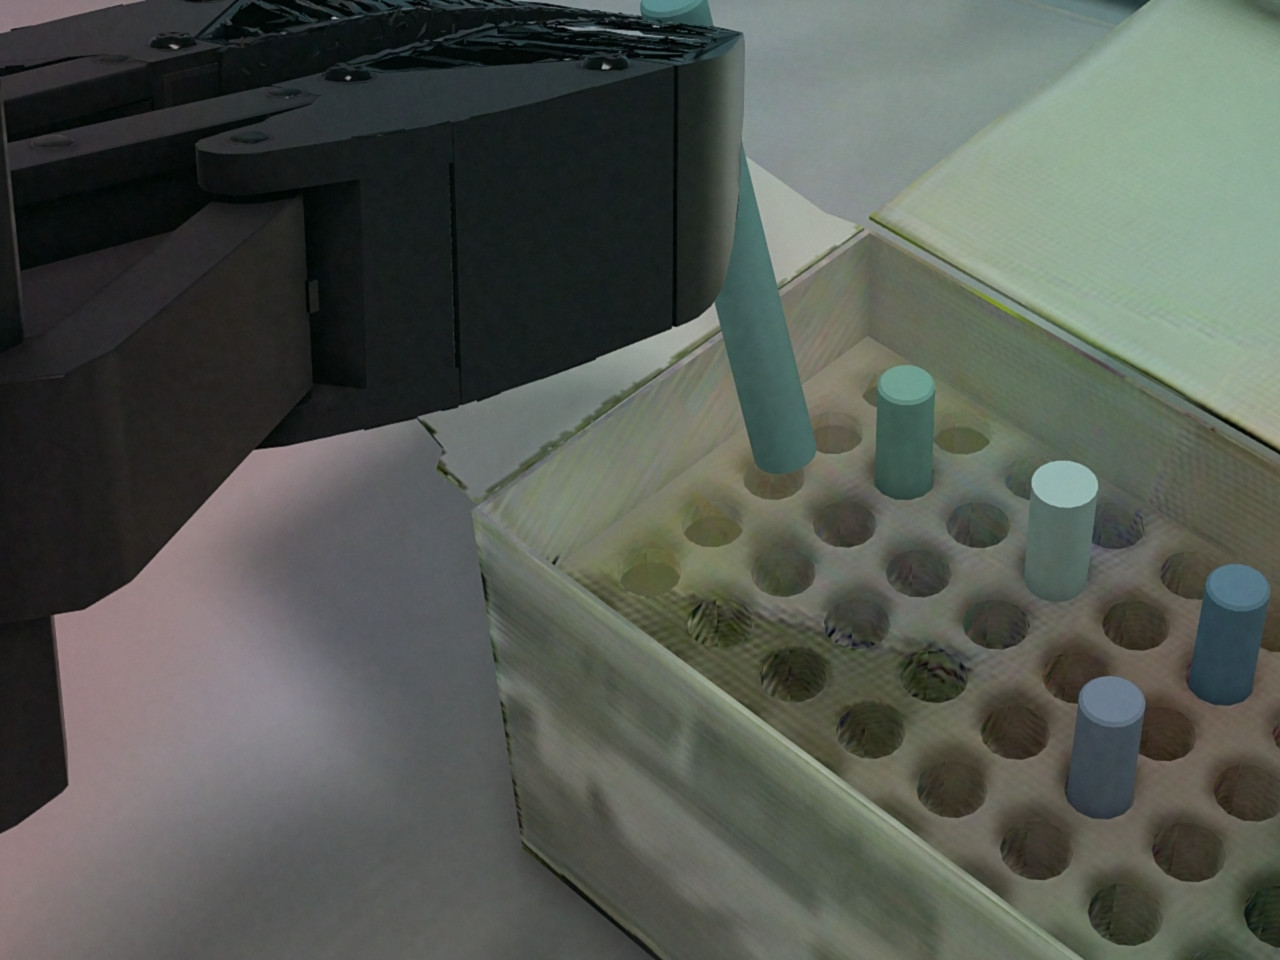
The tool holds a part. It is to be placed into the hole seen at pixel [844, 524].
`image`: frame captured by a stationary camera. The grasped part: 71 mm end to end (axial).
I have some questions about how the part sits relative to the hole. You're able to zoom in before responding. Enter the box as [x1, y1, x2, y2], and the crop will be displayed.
[550, 240, 970, 660]
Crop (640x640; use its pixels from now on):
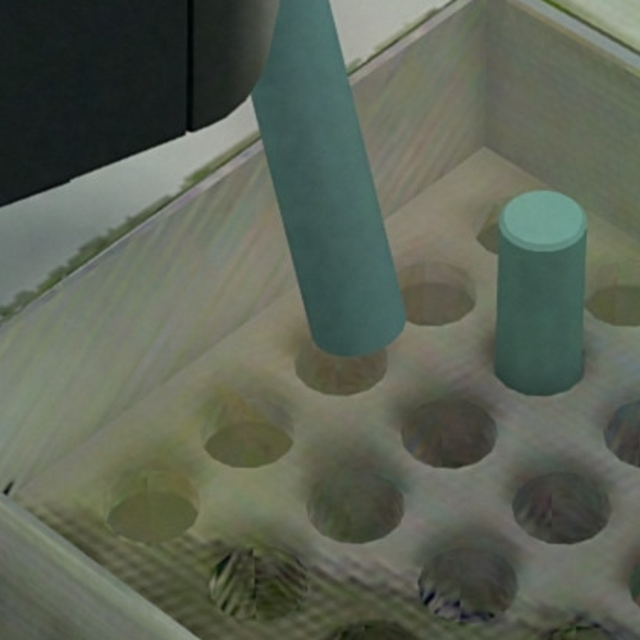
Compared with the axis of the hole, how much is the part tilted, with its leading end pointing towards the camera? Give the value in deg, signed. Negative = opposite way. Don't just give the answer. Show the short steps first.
If it were straight, the part would be seen about 45° from end-on
It's seen about 51° from end-on
Its upper end leans 51 - 45 = 6° farther from the camera, so its leading end points closer to the camera
Answer: 6
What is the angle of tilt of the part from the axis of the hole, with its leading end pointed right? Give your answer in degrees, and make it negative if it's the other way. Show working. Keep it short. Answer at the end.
Leading end at [358, 325]
30 mm back along its center line: [291, 53]
If it were straight, that would be at [354, 68]
The difference has a component of 63.7 px left
At about 12.04 px/mm, that's 63.7 / 12.04 = 5.3 mm
Its upper end leans asin(5.3 / 30) = 10° that way, so its leading end points right
Answer: 10
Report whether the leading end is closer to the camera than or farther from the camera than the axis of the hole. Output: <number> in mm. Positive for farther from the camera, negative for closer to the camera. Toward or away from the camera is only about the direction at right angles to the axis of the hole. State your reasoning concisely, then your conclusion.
Leading end at [358, 325], hole at [449, 433]
Gap along the axis ≈ 15.2 mm
Pushed straight in, it lands at [360, 442]
Its miss has a component of 8.6 px closer to the camera
Scale that way ≈ 7.96 px/mm
Offset = 8.6 / 7.96 = 1.1 mm
Answer: -1.1
